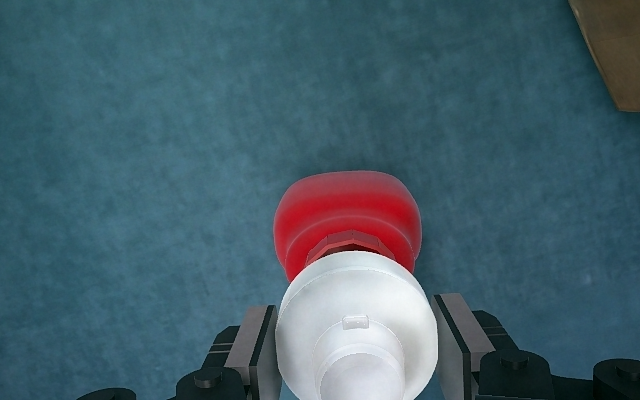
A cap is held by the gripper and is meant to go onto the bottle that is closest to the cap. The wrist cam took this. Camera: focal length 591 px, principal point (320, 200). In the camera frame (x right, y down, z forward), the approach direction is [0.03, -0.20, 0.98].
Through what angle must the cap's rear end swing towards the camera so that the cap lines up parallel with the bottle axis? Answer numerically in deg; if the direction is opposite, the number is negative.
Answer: 0
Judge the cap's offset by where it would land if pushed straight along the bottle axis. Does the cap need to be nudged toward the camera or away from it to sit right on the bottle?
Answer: Away from it
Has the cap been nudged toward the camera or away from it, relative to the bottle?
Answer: Toward it
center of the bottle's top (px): (351, 289)
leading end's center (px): (354, 322)
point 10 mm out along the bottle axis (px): (352, 299)
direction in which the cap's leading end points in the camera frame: [0.02, -0.21, 0.98]
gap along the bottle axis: 43.2 mm
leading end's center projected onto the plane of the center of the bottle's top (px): (350, 272)
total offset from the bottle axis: 6.2 mm
